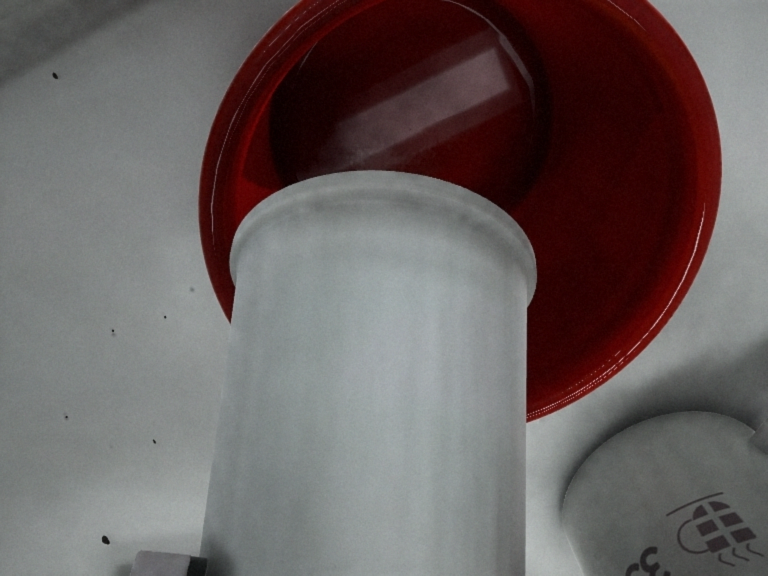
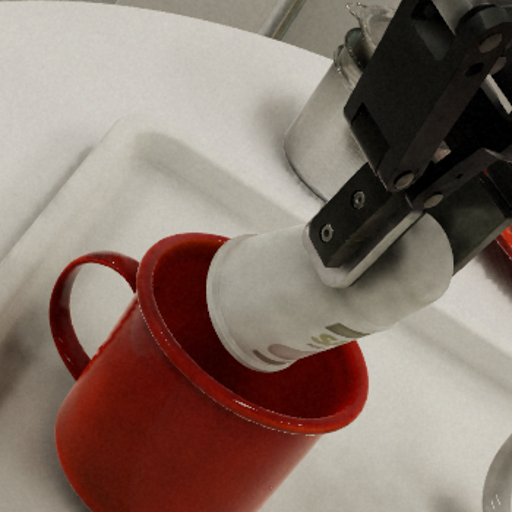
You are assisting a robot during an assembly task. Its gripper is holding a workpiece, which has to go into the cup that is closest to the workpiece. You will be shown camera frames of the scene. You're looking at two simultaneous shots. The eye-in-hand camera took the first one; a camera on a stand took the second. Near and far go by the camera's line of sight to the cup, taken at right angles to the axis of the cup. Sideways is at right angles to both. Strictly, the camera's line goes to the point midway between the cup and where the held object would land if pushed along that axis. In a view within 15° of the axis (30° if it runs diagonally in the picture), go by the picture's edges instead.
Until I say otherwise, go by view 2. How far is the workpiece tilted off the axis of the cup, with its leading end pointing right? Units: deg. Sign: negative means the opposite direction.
-26
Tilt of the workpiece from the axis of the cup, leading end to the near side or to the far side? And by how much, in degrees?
far side, 18 degrees
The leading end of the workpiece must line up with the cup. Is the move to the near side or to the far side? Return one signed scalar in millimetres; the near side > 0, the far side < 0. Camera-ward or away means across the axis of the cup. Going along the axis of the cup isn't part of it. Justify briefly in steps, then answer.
View 2: leading end at [257, 303], cup at [260, 325]
View 1: leading end at [383, 273], cup at [467, 234]
Let g be the gap along the axis, d the offset away from view 2's camera, and s the offset to the right in view 2
s ≈ -5.2 mm
In view 2 it looks 5.0 mm out along the axis: 0.85 g + 0.53 d = 5.0
In view 1 it looks -13.9 mm across the axis (right is positive): 0.98 d - 0.18 s = -13.9
Solving: g = 15.3 mm, d = -15.1 mm
Answer: -15.1
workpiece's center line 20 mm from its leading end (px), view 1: [374, 394]
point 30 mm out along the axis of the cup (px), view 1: [510, 315]
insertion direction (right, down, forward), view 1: [-0.08, -0.43, 0.90]
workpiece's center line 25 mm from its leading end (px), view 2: [313, 286]
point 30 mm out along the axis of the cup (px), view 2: [306, 263]
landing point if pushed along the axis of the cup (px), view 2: [233, 335]
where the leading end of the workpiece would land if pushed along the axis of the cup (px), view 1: [376, 236]
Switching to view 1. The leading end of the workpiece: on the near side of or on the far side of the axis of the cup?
near side
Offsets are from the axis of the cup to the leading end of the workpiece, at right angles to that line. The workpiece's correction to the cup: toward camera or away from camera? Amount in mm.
Away from camera, 5.6 mm.
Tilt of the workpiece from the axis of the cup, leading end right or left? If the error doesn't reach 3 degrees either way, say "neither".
right
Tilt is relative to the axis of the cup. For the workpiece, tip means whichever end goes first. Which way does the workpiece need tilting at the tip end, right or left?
Left
